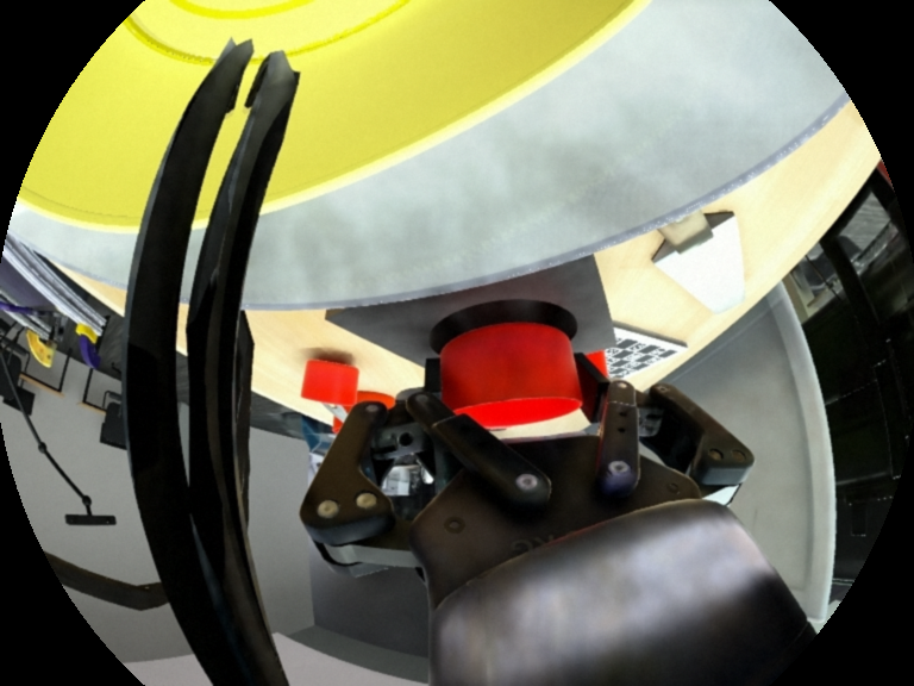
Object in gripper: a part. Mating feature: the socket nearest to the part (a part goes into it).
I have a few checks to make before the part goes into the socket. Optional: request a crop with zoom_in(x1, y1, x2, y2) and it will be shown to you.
zoom_in(420, 230, 670, 480)
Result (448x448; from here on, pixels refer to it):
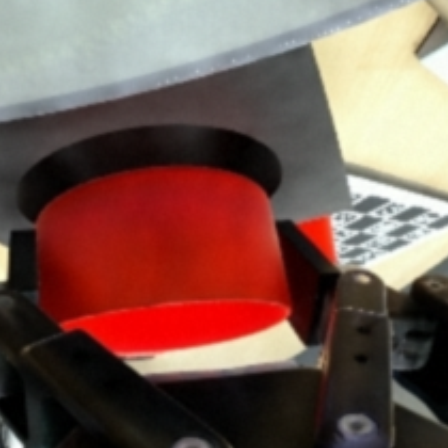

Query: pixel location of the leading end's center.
(151, 216)

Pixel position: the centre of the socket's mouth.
(150, 196)

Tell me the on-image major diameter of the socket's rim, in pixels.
268 px

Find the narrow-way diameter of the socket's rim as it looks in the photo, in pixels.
116 px

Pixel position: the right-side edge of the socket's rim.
(280, 182)

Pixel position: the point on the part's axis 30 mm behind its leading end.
(162, 313)

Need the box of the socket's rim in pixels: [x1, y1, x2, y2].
[16, 124, 282, 243]

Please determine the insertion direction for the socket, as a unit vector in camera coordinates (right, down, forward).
[-0.04, -0.91, 0.42]

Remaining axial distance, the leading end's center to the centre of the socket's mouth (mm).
2.2 mm

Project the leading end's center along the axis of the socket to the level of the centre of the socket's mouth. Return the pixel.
(151, 209)

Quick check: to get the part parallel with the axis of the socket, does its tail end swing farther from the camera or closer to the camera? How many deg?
Closer, 1°

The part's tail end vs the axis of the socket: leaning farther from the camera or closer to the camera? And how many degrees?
Farther, 1°

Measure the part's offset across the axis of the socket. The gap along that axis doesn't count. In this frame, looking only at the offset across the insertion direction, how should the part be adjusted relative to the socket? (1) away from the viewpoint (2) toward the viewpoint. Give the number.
2

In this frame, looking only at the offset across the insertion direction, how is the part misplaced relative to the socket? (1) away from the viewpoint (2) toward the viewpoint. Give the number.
1
